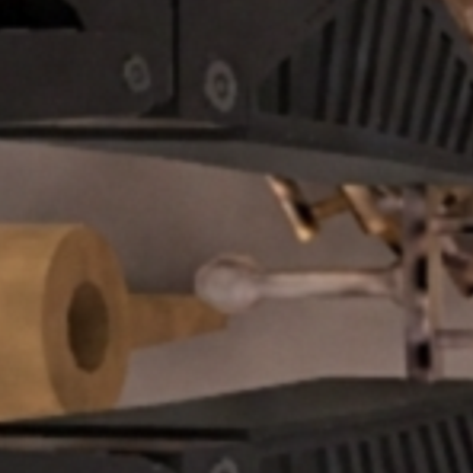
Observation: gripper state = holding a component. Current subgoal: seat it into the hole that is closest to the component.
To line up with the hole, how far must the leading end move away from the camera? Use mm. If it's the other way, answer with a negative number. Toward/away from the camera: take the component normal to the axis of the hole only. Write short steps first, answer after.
Leading end at (201, 284), hole at (88, 326)
Gap along the axis ≈ 10.9 mm
Pushed straight in, it lands at (108, 285)
Its miss has a component of 20.8 px farther from the camera
Scale that way ≈ 3.48 px/mm
Offset = 20.8 / 3.48 = 6.0 mm
Answer: -6.0
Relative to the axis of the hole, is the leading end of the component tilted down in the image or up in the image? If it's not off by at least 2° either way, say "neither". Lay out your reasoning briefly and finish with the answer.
Leading end at (201, 284)
30 mm back along its center line: (447, 282)
If it were straight, that would be at (447, 281)
The difference has a component of 1.0 px down in the image
At about 7.58 px/mm, that's 1.0 / 7.58 = 0.1 mm
Its tail end leans asin(0.1 / 30) = 0° that way
Answer: neither
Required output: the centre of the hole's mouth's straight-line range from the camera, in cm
22.2 cm
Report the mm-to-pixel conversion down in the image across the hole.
8.1
